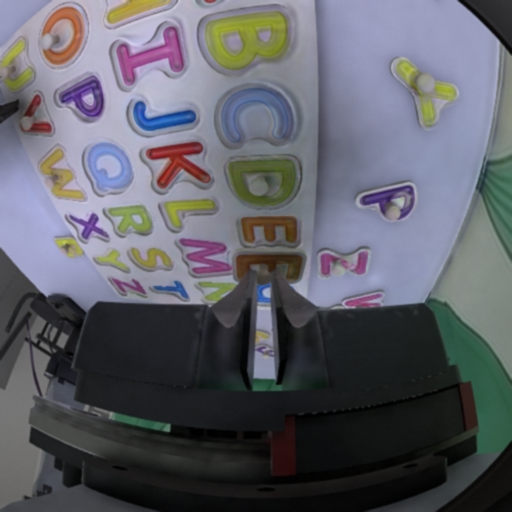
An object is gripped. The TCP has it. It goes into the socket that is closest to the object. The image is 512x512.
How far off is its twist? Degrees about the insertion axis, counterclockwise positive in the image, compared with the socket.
-8
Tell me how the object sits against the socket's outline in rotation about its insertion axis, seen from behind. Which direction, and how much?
Clockwise, 8 degrees
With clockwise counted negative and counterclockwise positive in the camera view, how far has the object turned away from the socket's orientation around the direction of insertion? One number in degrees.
-8°
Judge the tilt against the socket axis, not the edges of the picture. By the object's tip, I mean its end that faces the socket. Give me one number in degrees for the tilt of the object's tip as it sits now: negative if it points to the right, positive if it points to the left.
+6°
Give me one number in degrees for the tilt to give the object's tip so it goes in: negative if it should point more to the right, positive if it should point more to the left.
-6°
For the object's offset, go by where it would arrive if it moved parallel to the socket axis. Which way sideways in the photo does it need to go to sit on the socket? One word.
left
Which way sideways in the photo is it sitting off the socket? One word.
right
